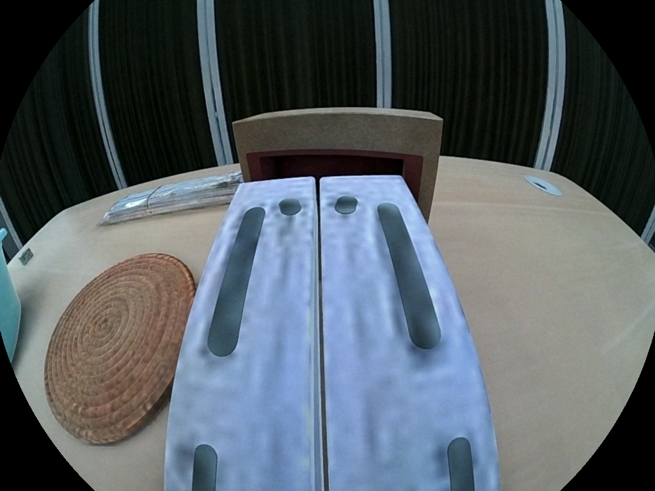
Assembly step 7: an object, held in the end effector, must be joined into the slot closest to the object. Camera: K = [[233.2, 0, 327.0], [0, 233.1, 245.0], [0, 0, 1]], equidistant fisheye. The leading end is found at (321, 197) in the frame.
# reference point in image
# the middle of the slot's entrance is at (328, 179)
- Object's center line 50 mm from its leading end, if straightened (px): (262, 296)

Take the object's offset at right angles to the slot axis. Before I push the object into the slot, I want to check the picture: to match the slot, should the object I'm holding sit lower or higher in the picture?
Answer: higher

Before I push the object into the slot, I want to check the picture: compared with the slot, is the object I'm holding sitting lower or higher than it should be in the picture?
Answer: lower
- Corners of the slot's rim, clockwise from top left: (258, 156), (406, 158), (401, 208), (266, 199)
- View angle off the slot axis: 26°
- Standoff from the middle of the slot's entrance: 11.2 mm
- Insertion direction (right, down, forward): [0.25, -0.60, 0.76]
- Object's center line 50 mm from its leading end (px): (325, 320)

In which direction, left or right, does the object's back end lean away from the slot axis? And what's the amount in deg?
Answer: Right, 16°

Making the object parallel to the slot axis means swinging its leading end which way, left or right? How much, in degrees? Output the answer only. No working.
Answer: Right, 16°

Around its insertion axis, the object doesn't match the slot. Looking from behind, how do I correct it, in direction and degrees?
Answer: Counter-clockwise by 3°

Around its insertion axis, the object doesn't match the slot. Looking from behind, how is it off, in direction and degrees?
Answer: Clockwise by 3°
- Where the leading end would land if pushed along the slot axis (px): (328, 186)

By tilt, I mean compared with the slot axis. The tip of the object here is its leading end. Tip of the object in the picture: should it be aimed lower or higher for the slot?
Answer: lower

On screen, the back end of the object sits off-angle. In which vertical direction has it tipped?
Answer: Down
